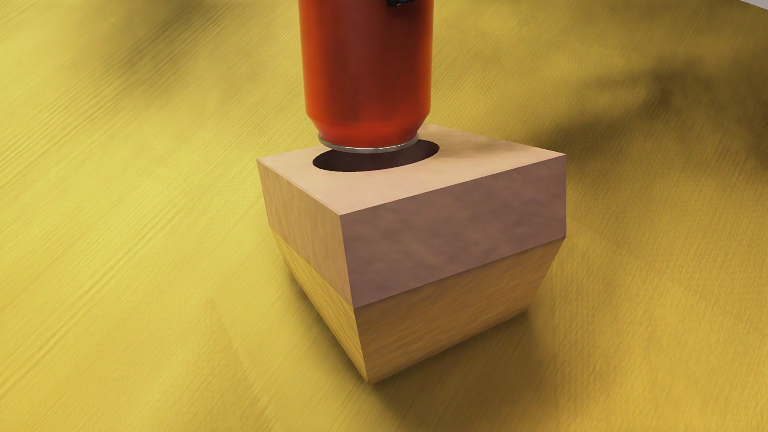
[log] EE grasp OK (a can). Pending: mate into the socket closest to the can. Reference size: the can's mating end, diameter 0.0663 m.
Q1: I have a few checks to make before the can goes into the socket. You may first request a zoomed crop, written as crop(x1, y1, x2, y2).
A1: crop(220, 0, 460, 240)
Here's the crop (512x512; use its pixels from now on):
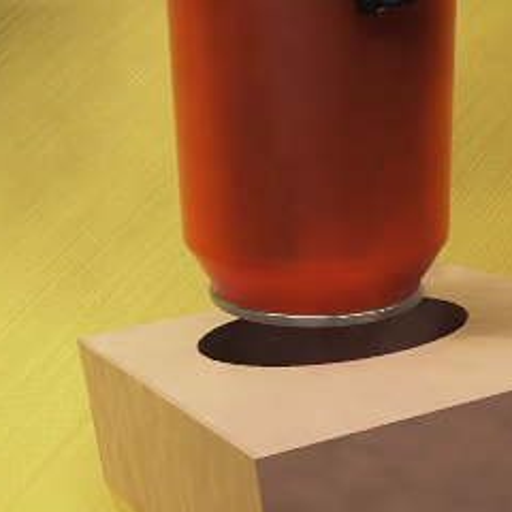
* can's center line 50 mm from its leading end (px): (313, 88)
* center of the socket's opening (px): (332, 327)
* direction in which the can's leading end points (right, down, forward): [0.01, 0.90, 0.43]
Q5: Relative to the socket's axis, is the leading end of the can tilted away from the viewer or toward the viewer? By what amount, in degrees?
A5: away, 6 degrees
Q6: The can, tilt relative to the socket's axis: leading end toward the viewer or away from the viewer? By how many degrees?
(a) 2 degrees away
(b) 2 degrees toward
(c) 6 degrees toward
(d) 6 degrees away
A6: d
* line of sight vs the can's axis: 73 degrees
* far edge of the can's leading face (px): (314, 263)
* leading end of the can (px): (317, 293)
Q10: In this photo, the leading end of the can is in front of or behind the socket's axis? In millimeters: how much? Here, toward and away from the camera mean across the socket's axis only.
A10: Hard to tell from this view: probably between 9.0 mm in front and 1.0 mm behind. I'd look again from closer, or from another side.
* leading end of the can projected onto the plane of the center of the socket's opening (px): (321, 330)
